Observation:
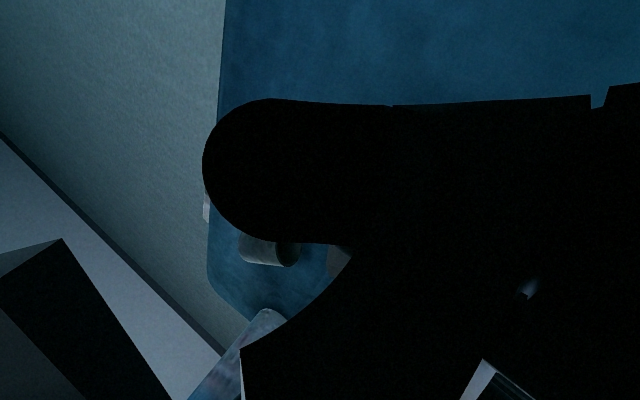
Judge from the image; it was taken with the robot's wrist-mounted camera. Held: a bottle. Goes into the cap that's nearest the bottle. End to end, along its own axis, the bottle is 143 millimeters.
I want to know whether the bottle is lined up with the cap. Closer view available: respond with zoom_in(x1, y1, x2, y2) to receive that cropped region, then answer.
zoom_in(250, 190, 370, 310)
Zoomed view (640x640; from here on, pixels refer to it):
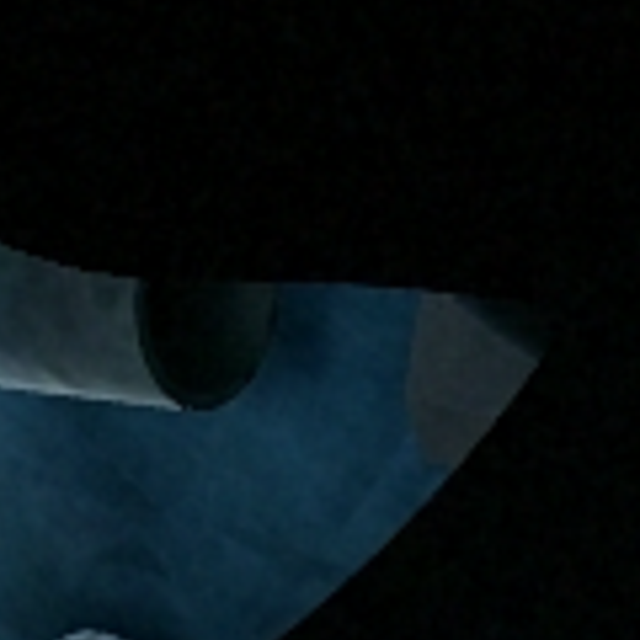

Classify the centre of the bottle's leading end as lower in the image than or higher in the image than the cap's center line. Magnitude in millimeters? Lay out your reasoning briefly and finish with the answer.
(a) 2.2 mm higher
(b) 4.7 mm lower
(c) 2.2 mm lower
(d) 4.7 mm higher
Leading end at (458, 350), cap at (215, 289)
Gap along the axis ≈ 32.0 mm
Pushed straight in, it lands at (209, 331)
Its miss has a component of 41.5 px toward the bottom of the picture
Scale that way ≈ 8.79 px/mm
Offset = 41.5 / 8.79 = 4.7 mm
Answer: b

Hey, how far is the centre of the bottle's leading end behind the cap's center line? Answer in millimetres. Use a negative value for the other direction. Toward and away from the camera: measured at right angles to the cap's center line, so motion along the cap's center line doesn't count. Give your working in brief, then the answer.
Leading end at (458, 350), cap at (215, 289)
Gap along the axis ≈ 32.0 mm
Pushed straight in, it lands at (209, 331)
Its miss has a component of 1.8 px toward the viewer
Scale that way ≈ 5.31 px/mm
Offset = 1.8 / 5.31 = 0.3 mm
Answer: -0.3

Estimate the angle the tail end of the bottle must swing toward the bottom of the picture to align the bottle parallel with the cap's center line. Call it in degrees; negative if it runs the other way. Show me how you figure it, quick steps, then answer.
Leading end at (458, 350)
10 mm back along its center line: (550, 371)
If it were straight, that would be at (551, 357)
The difference has a component of 13.8 px toward the bottom of the picture
At about 10.75 px/mm, that's 13.8 / 10.75 = 1.3 mm
Its tail end leans asin(1.3 / 10) = 7° that way, so its leading end points toward the top of the picture
Answer: -7

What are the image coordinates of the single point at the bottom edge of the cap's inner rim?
(204, 395)

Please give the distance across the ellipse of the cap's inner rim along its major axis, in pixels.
207 px

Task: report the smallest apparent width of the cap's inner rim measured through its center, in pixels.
126 px

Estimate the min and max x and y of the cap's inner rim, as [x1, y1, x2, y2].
[146, 189, 272, 395]
